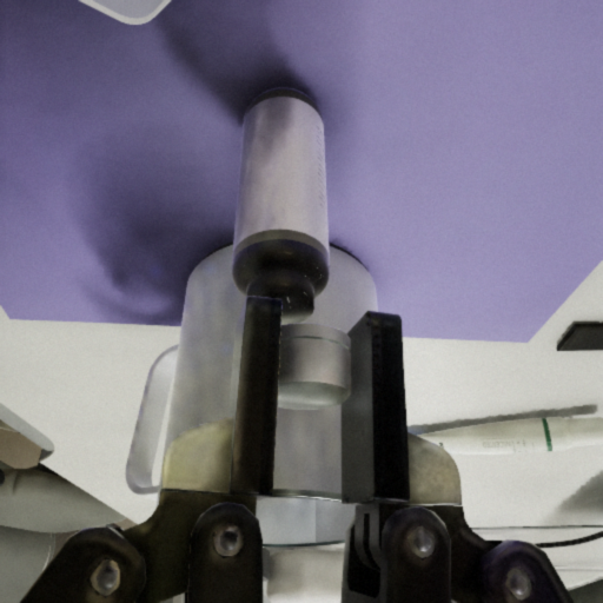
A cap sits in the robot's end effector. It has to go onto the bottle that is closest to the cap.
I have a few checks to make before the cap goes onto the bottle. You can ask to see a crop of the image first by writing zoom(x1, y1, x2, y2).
zoom(180, 240, 400, 460)
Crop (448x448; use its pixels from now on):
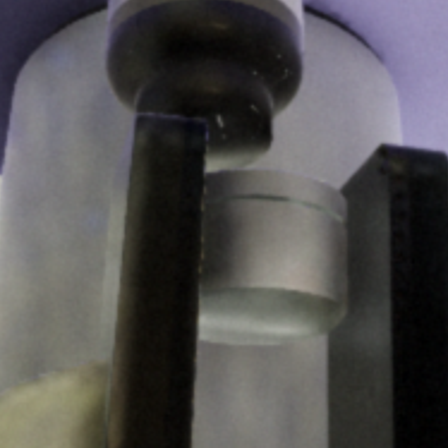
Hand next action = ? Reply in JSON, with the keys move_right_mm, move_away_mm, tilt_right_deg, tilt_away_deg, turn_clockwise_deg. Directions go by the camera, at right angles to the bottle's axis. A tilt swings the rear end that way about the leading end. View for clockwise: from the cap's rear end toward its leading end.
{"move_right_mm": -5.9, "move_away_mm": -3.3, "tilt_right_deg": 0, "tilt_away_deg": -6, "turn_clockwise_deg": 0}
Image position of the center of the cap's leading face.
(253, 206)
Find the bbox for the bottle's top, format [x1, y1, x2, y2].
[133, 99, 272, 174]
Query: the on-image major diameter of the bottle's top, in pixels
139
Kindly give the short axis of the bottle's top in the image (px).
76
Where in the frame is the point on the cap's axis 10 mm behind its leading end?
(253, 289)
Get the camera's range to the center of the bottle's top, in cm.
12.8 cm
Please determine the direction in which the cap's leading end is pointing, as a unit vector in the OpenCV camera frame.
[0.01, -0.89, 0.46]
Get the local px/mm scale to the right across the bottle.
8.6
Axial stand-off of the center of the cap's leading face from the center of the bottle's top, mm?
7.1 mm
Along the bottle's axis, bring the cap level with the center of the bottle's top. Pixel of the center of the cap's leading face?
(253, 154)
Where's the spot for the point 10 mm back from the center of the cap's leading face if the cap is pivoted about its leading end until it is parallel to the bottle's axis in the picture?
(253, 285)
